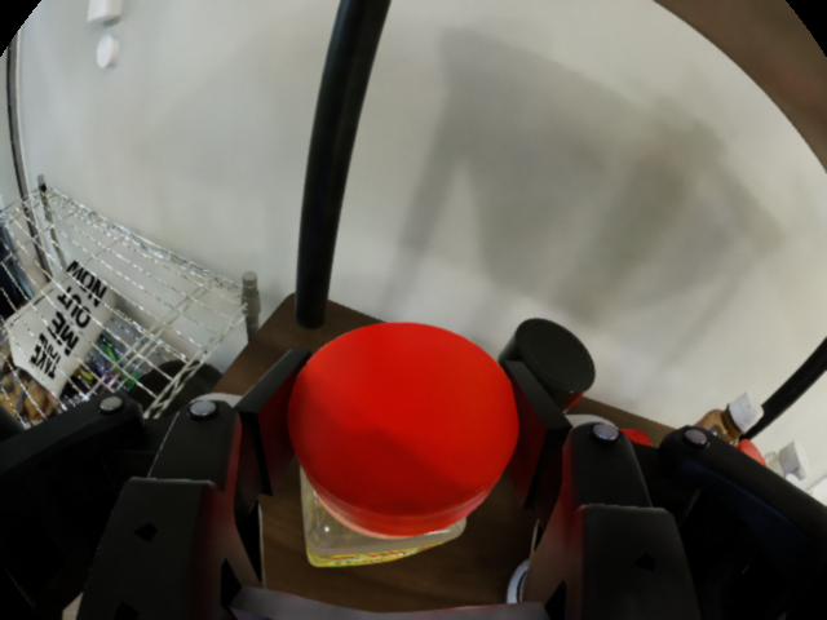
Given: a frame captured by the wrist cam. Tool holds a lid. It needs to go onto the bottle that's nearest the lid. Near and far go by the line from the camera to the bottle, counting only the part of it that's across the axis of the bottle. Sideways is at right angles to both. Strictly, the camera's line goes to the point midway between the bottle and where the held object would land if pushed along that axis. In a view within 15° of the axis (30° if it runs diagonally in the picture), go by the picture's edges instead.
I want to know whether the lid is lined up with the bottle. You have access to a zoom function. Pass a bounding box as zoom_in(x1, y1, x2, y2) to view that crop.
zoom_in(270, 300, 570, 600)
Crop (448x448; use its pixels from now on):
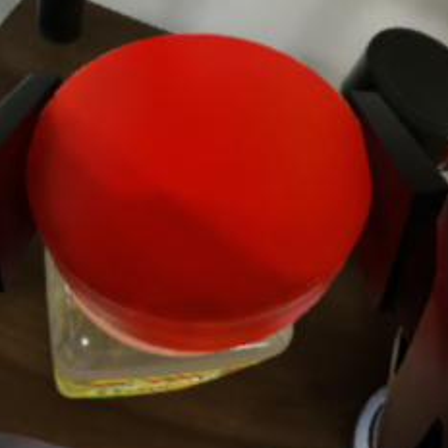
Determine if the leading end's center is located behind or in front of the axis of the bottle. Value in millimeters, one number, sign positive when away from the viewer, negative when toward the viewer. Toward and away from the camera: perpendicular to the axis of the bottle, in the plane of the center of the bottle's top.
-0.7
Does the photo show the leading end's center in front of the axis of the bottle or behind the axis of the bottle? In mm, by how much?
In front, 0.7 mm
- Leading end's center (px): (197, 207)
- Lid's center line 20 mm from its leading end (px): (201, 146)
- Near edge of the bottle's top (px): (114, 338)
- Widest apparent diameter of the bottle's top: 241 px
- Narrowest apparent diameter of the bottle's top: 212 px
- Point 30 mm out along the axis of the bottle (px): (217, 172)
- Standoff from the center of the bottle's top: 17.3 mm
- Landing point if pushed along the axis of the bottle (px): (177, 240)
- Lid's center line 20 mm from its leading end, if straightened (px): (229, 153)
